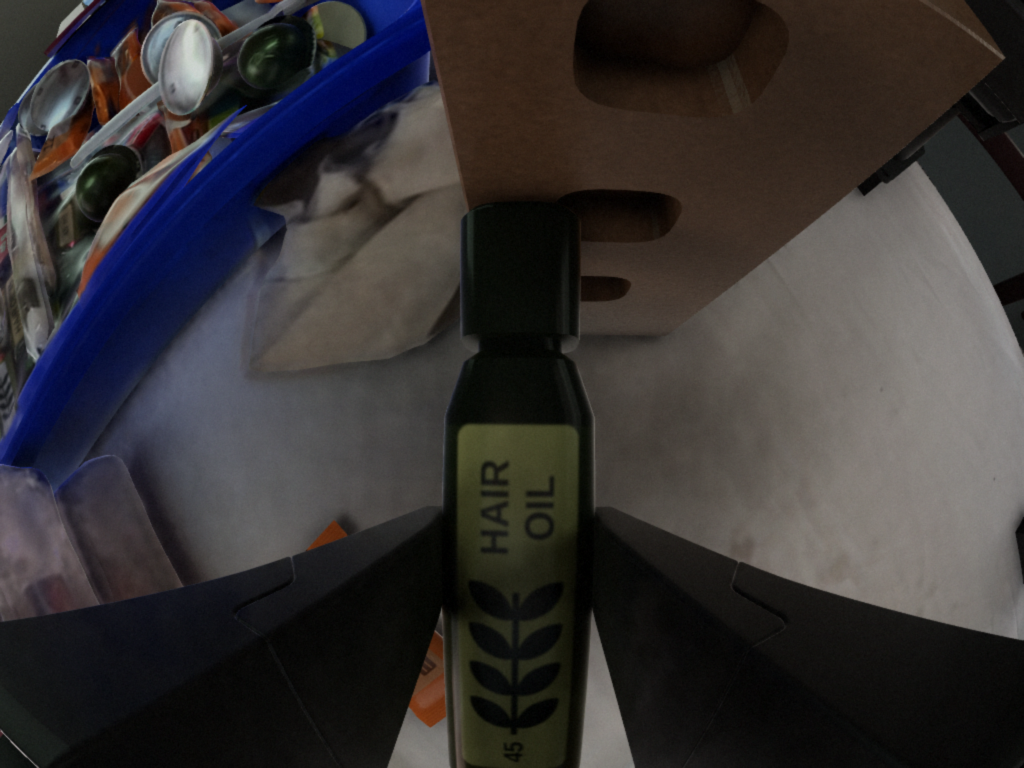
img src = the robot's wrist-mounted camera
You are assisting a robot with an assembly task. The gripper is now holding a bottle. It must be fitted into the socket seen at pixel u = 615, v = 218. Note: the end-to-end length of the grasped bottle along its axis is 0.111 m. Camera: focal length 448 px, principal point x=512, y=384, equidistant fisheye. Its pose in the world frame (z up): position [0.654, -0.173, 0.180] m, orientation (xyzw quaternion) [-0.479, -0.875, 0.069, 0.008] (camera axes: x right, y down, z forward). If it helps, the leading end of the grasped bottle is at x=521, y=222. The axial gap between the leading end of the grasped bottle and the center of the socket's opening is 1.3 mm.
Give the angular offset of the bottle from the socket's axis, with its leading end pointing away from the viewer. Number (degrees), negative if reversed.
0
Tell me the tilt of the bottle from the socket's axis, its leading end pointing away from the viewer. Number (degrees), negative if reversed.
0
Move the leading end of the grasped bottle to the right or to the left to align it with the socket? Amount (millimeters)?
18.7 mm right
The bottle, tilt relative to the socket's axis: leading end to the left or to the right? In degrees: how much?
1 deg right
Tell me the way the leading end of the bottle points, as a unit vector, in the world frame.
[-0.85, -0.53, 0.01]
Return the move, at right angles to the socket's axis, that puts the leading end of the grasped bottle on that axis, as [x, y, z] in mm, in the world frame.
[-10.2, 15.9, -0.5]
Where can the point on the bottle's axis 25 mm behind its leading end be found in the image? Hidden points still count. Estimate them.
x=520, y=345
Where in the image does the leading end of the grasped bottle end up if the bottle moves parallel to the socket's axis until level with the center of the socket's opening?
x=521, y=216
